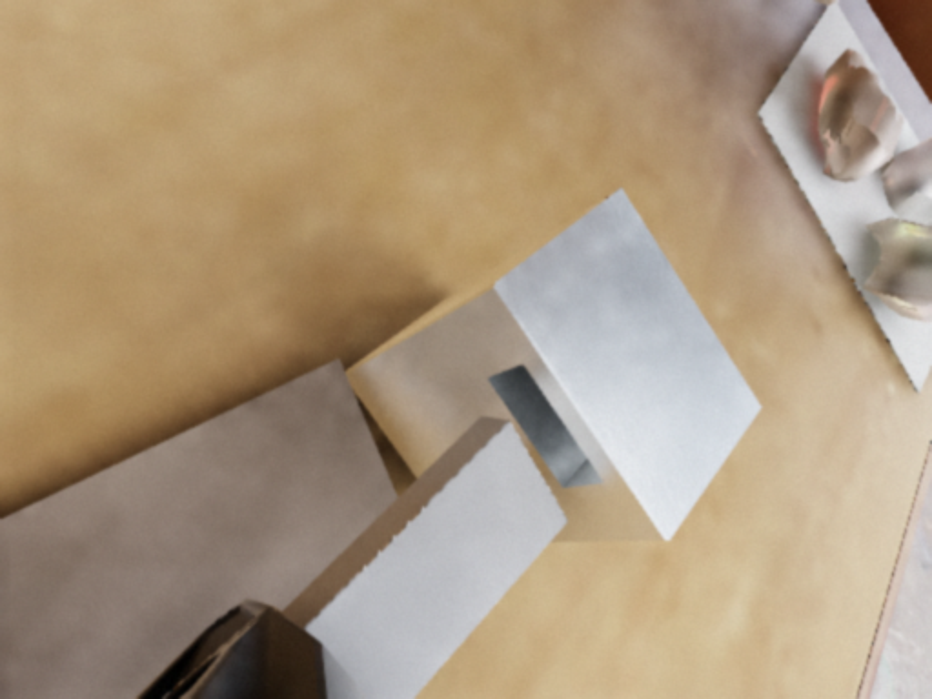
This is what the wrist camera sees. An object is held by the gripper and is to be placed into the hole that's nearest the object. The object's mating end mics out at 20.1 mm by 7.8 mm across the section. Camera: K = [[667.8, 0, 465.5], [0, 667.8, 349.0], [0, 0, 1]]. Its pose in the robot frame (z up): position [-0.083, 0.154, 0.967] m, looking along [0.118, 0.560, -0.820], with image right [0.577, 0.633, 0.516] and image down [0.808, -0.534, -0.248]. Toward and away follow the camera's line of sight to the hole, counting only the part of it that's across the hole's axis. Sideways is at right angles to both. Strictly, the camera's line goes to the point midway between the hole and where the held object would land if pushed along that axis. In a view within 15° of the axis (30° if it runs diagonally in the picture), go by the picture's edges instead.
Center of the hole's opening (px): (543, 429)
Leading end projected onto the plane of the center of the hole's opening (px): (543, 448)
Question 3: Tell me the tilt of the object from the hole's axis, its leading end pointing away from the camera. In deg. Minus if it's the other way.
-9
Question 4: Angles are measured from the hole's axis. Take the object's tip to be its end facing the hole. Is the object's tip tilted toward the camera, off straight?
Yes.
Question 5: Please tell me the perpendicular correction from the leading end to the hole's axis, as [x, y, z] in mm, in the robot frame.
[-3.4, 0.1, 3.1]
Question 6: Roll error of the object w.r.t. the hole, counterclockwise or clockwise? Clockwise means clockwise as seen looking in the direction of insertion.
Clockwise
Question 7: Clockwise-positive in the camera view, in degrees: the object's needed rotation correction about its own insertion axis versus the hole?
-12°
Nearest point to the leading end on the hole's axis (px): (526, 447)
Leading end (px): (526, 467)
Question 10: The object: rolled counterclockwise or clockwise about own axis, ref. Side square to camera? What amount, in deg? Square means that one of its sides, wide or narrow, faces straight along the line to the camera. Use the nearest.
Clockwise, 32°
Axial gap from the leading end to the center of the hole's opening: 0.0047 m
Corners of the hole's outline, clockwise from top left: (486, 378), (523, 363), (604, 483), (562, 488)
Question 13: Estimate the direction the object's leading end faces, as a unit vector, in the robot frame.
[-0.03, 0.99, 0.15]
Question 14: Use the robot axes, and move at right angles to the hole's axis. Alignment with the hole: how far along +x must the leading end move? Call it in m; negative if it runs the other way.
-0.0034
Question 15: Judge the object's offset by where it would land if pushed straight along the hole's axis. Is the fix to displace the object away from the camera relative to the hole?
No
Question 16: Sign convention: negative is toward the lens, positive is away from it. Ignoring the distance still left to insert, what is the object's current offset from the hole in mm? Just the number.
4.1
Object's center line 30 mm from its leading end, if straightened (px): (391, 608)
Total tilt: 9°
